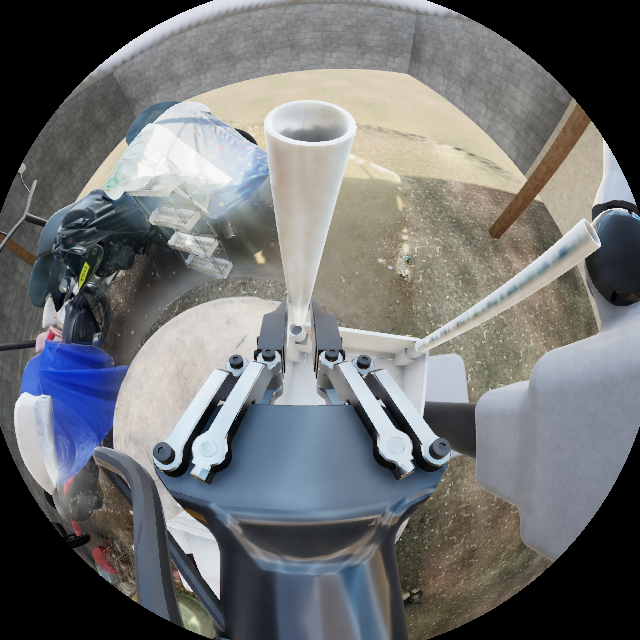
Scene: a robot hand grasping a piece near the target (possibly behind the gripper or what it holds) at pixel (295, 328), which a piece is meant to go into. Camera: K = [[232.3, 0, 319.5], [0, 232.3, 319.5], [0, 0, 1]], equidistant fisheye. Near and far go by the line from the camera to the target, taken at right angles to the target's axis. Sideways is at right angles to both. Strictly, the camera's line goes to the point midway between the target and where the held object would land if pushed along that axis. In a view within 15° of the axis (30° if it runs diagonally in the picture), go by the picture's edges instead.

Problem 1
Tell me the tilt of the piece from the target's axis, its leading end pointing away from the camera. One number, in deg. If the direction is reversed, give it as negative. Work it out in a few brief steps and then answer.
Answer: If it were straight, the piece would be seen about 19° from end-on
It's seen about 7° from end-on
Its top leans 19 - 7 = 12° closer to the camera, so its leading end points farther from the camera
Answer: 12
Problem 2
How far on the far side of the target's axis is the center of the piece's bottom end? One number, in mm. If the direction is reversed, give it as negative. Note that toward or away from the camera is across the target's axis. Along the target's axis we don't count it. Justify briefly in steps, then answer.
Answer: Leading end at (298, 319), target at (295, 328)
Gap along the axis ≈ 9.2 mm
Pushed straight in, it lands at (299, 322)
Its miss has a component of 4.4 px farther from the camera
Scale that way ≈ 0.81 px/mm
Offset = 4.4 / 0.81 = 5.4 mm
Answer: 5.4
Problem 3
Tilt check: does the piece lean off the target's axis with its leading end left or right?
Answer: left
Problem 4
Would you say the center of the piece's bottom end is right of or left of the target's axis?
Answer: right
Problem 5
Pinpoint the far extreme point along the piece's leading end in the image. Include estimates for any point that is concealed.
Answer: (296, 314)
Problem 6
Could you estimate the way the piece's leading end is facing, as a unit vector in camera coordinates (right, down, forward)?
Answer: [-0.09, 0.12, 0.99]
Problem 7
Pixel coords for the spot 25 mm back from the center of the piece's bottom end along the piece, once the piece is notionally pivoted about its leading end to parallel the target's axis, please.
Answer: (295, 312)
